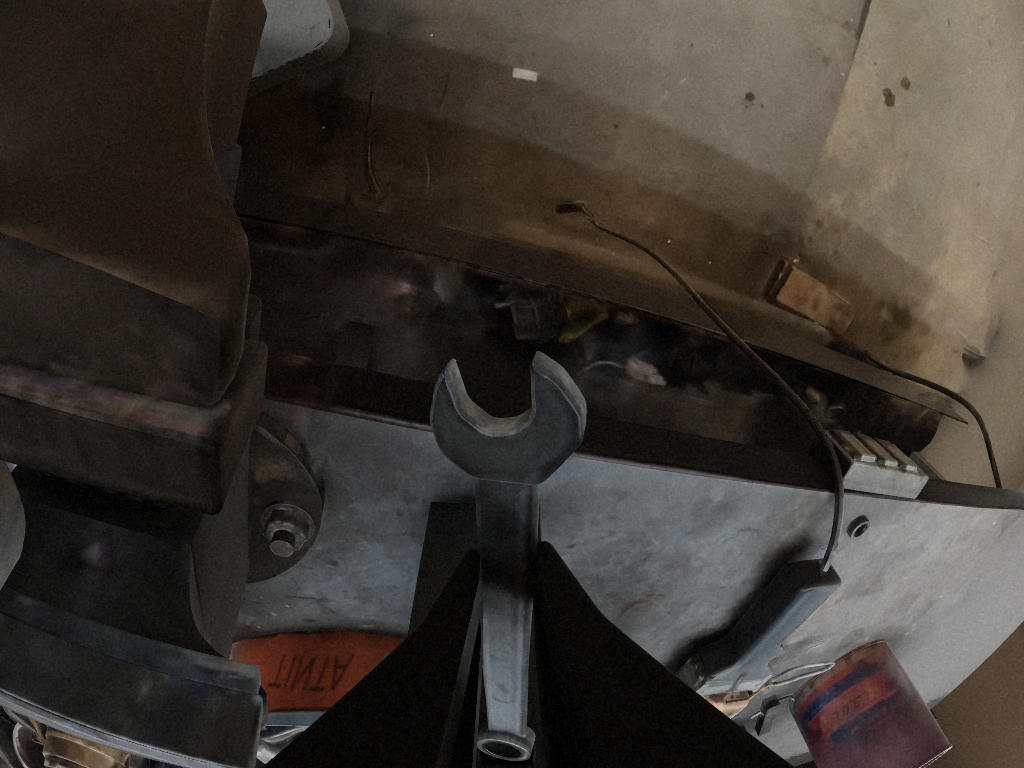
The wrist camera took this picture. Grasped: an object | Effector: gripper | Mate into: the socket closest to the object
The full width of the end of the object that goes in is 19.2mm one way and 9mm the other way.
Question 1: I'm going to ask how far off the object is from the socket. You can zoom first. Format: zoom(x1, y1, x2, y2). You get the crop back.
zoom(430, 628, 570, 768)
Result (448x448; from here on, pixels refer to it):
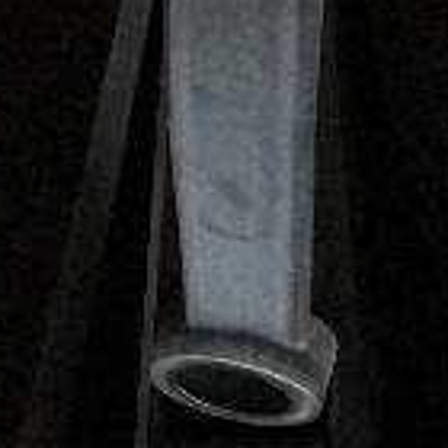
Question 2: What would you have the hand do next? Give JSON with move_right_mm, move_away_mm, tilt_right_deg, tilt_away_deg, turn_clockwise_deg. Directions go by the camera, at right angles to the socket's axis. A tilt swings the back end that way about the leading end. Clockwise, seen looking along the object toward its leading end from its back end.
{"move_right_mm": 0.3, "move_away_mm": 0.1, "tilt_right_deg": 0, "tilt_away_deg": 0, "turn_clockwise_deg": -13}
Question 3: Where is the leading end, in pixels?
(242, 388)
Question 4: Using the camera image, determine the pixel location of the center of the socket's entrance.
(245, 397)
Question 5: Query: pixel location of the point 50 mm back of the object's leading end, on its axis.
(243, 200)
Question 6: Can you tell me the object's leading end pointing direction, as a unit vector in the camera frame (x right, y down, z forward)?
[-0.01, 0.87, 0.50]
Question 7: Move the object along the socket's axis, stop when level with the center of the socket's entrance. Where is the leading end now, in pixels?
(242, 398)
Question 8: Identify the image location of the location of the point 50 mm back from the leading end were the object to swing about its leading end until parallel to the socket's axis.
(241, 203)
